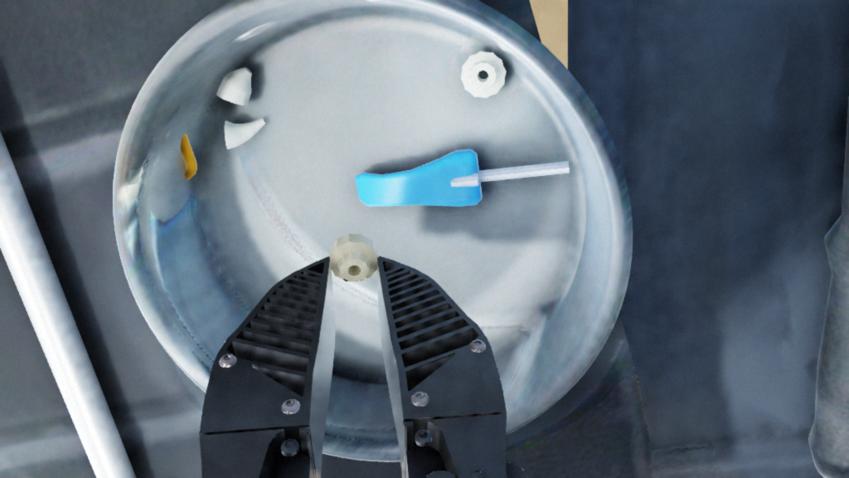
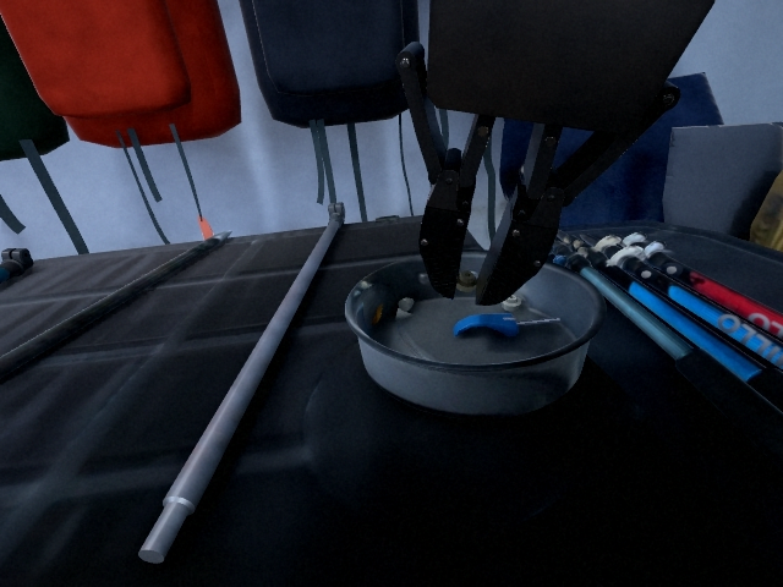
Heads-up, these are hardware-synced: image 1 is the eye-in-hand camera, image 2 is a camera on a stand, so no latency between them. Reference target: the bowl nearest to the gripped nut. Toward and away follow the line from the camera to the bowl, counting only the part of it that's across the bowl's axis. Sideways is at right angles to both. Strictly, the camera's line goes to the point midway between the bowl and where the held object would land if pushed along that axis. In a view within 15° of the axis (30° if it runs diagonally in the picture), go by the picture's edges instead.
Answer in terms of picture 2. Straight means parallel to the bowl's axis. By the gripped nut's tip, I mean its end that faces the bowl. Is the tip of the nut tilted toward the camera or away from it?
away

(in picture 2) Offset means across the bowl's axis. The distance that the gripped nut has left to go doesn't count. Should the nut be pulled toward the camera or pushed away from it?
pulled

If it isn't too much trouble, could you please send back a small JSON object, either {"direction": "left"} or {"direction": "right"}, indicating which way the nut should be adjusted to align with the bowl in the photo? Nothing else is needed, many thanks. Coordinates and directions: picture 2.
{"direction": "right"}

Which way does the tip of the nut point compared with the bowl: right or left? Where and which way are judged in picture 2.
Left
